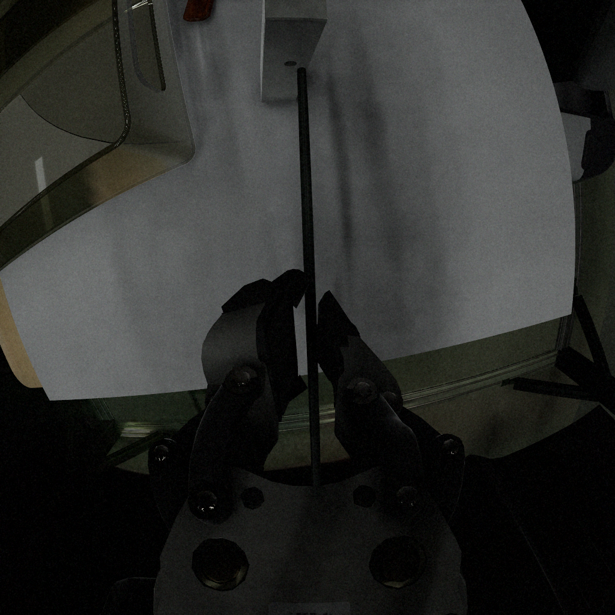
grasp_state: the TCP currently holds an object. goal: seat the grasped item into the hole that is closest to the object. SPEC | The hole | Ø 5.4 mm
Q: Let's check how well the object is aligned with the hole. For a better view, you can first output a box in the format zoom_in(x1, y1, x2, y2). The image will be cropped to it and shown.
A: zoom_in(260, 40, 360, 140)
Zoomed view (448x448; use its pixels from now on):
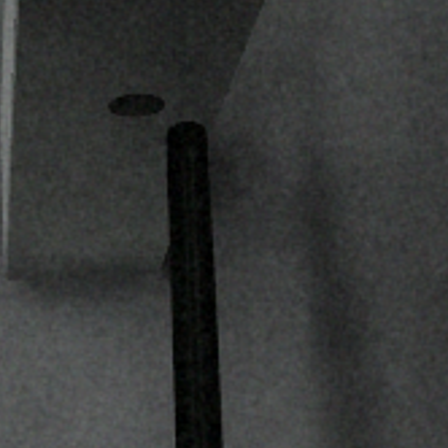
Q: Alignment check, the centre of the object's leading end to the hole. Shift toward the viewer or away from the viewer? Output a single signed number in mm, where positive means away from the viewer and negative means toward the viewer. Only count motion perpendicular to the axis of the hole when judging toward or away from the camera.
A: 2.2
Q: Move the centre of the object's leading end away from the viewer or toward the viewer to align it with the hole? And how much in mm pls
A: away, 2.2 mm
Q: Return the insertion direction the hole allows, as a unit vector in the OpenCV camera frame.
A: [-0.05, -0.94, -0.33]
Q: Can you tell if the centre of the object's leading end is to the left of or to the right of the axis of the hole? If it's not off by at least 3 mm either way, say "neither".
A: right
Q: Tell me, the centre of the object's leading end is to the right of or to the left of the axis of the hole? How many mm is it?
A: right, 4.5 mm
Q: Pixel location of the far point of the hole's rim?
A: (137, 117)
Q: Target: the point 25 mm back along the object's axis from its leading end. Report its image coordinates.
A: (196, 360)
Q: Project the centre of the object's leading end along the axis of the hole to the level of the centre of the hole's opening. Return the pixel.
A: (184, 93)
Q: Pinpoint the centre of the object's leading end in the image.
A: (186, 125)
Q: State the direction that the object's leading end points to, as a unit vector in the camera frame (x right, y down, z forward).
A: [-0.04, -0.95, -0.32]
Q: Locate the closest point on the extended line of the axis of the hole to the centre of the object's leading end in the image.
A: (138, 136)
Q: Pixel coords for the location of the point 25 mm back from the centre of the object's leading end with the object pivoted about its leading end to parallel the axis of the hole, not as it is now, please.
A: (198, 361)
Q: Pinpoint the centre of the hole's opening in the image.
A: (136, 105)
